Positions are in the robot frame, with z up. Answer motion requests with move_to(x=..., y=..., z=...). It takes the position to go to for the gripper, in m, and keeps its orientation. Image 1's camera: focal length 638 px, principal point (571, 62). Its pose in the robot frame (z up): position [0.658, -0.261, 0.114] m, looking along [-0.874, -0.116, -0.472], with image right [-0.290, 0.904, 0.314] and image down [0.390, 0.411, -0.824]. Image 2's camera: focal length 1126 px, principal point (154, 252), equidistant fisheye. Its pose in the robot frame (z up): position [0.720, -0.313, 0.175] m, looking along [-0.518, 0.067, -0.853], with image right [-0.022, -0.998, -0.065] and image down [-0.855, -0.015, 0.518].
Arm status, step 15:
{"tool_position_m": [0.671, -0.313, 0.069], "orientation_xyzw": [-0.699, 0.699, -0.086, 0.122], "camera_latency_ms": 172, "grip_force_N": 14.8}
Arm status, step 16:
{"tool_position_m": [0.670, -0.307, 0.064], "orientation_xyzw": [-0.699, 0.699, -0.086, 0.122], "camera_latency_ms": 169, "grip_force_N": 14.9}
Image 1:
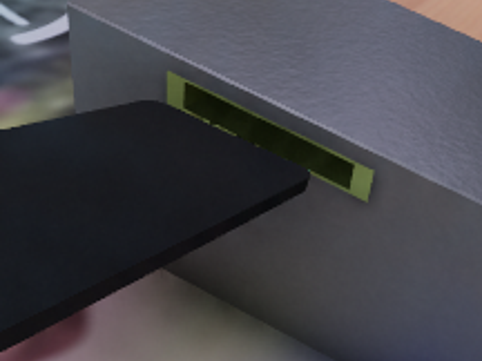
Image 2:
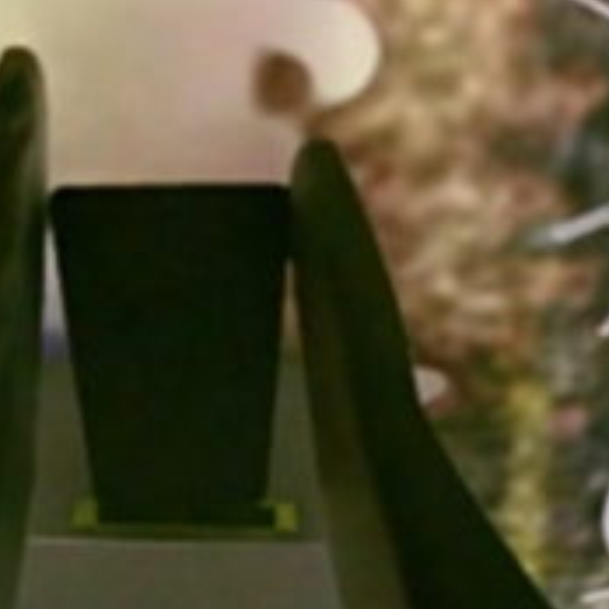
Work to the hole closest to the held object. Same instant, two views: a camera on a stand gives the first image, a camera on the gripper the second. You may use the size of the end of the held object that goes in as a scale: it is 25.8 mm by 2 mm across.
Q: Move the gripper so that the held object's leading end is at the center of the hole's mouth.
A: move_to(x=0.663, y=-0.307, z=0.060)
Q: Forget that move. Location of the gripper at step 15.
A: [0.671, -0.313, 0.069]
